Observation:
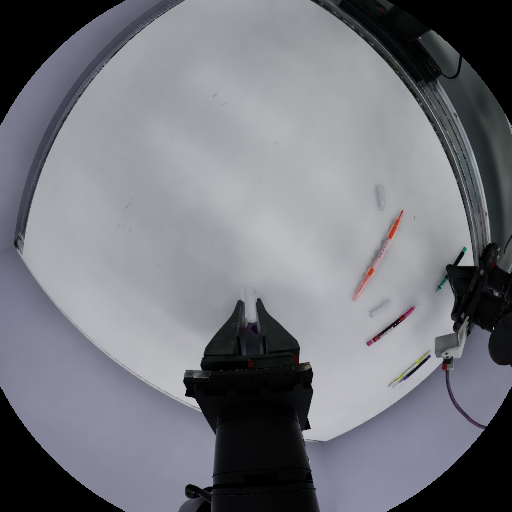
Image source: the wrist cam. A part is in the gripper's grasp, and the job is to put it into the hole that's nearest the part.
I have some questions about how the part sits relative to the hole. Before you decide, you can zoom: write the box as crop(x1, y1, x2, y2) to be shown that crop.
crop(200, 250, 300, 350)
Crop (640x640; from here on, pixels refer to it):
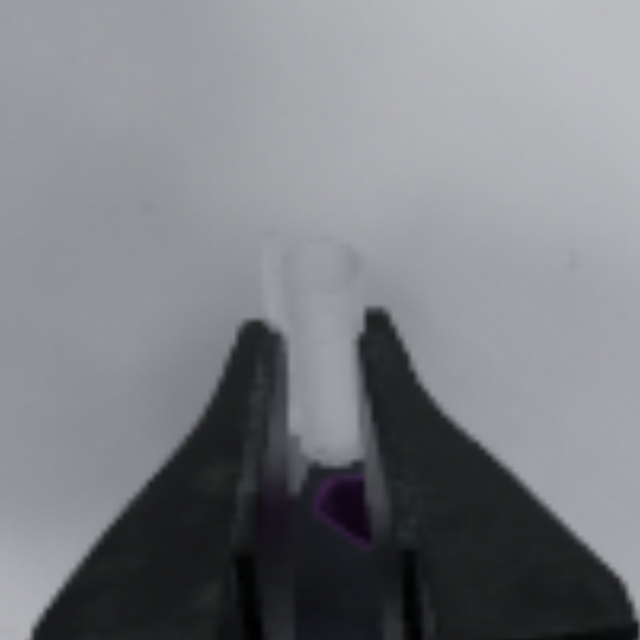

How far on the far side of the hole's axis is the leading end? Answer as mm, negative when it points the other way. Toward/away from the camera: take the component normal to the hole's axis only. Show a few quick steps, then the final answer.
Leading end at (326, 436), hole at (374, 509)
Gap along the axis ≈ 18.6 mm
Pushed straight in, it lands at (331, 502)
Its miss has a component of 9.7 px away from the camera
Scale that way ≈ 4.6 px/mm
Offset = 9.7 / 4.6 = 2.1 mm
Answer: 2.1

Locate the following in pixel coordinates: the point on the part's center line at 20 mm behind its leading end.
(318, 356)

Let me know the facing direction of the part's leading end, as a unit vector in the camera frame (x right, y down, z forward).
[0.04, 0.83, 0.56]

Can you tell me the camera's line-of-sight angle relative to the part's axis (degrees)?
38

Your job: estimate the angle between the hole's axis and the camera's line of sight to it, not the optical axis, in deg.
35
